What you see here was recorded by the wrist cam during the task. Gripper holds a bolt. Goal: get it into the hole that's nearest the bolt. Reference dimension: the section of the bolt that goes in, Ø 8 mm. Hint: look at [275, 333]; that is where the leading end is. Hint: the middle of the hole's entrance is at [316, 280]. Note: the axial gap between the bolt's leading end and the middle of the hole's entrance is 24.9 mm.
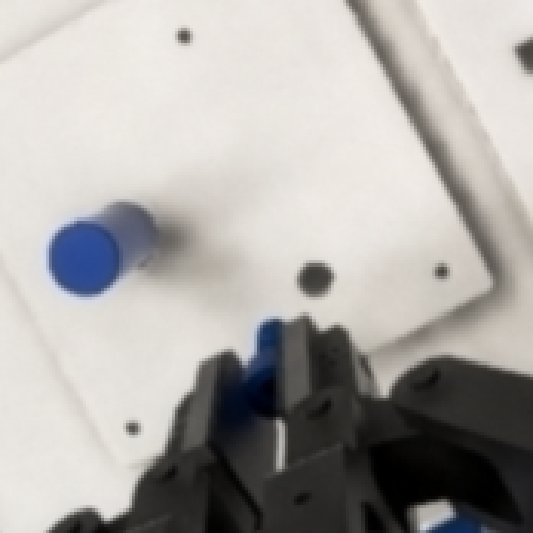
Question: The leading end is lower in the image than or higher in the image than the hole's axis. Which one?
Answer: lower

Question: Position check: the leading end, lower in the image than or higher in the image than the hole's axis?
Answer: lower

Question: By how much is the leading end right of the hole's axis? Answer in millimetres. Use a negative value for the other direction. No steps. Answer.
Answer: -8.6

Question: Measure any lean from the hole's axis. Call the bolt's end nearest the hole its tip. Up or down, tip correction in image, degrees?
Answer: Down 12°

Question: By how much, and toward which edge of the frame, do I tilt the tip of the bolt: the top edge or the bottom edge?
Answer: 12° toward the bottom edge

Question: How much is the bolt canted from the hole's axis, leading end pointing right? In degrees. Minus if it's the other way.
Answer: -3

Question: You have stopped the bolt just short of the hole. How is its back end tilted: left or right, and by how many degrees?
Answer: Right, 3°
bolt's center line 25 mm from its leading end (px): [275, 385]
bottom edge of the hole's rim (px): [316, 297]
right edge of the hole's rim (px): [334, 280]
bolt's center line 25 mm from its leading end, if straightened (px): [267, 361]
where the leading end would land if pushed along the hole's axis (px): [282, 311]
